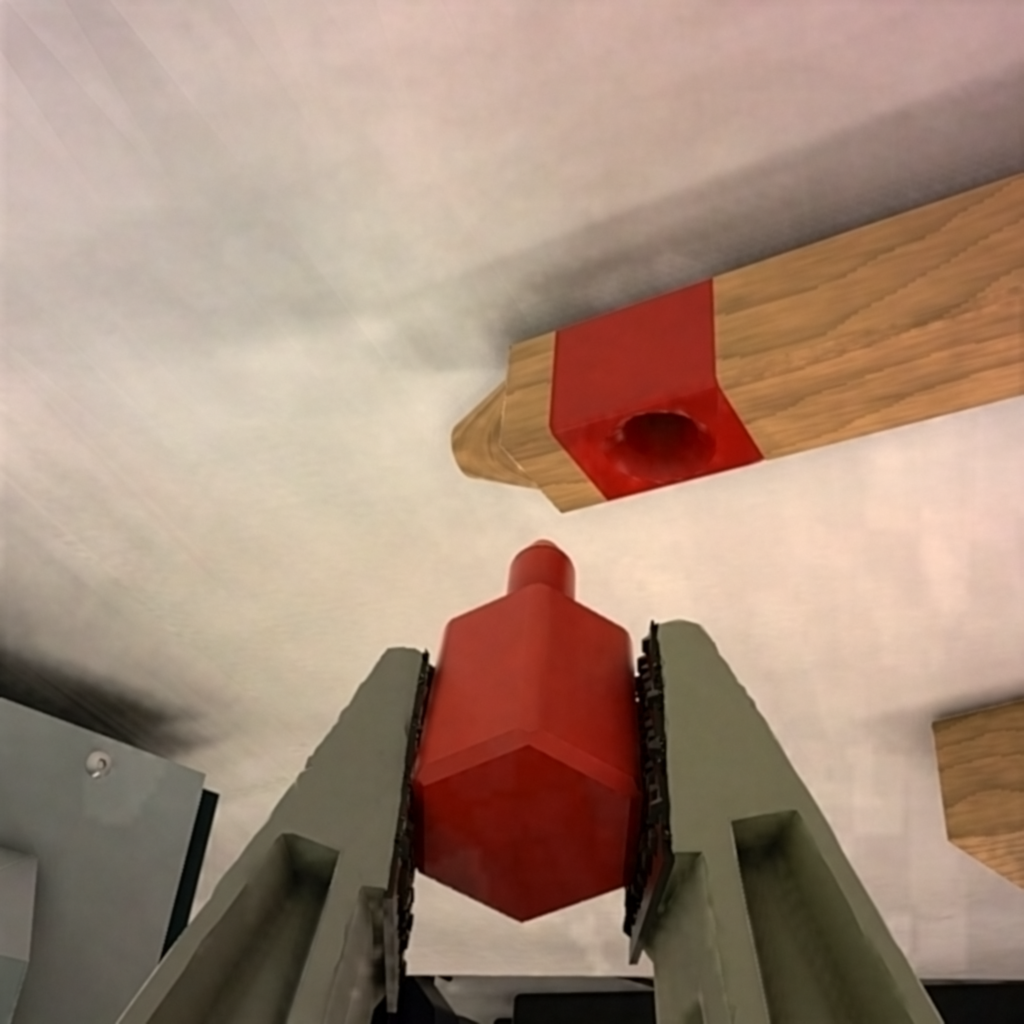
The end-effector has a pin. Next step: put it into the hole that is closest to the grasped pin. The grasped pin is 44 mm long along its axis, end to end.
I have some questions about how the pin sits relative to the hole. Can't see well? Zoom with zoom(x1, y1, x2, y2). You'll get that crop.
zoom(330, 250, 960, 880)
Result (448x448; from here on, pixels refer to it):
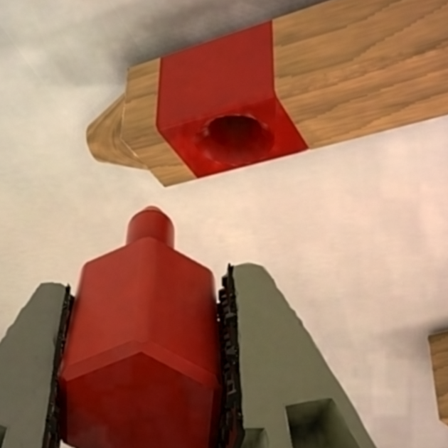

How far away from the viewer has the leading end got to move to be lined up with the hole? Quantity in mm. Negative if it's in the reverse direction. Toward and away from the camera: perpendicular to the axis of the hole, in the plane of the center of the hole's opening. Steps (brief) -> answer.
Leading end at (151, 214), hole at (234, 140)
Gap along the axis ≈ 13.7 mm
Pushed straight in, it lands at (156, 142)
Its miss has a component of 4.6 px away from the viewer
Scale that way ≈ 3.8 px/mm
Offset = 4.6 / 3.8 = 1.2 mm
=> -1.2

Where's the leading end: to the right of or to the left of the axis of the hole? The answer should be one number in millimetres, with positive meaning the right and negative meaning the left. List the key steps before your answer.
Leading end at (151, 214), hole at (234, 140)
Gap along the axis ≈ 13.7 mm
Pushed straight in, it lands at (156, 142)
Its miss has a component of 77.4 px to the left
Scale that way ≈ 6.26 px/mm
Offset = 77.4 / 6.26 = 12.4 mm
=> -12.4

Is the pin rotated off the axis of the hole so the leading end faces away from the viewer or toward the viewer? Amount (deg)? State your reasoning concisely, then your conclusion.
If it were straight, the pin would be seen about 58° from end-on
It's seen about 29° from end-on
Its back end leans 58 - 29 = 29° toward the viewer, so its leading end points away from the viewer
=> Away, 29°

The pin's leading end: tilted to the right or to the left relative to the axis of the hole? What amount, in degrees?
Left, 2°

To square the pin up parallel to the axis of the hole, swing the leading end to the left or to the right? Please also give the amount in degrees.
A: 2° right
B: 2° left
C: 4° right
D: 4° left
A

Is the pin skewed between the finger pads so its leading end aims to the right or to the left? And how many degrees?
Right, 1°
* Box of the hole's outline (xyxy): [198, 117, 270, 161]
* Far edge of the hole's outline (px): (232, 162)
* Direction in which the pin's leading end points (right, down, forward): [0.06, -0.45, 0.89]
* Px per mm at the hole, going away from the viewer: 3.8
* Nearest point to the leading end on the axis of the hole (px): (234, 213)
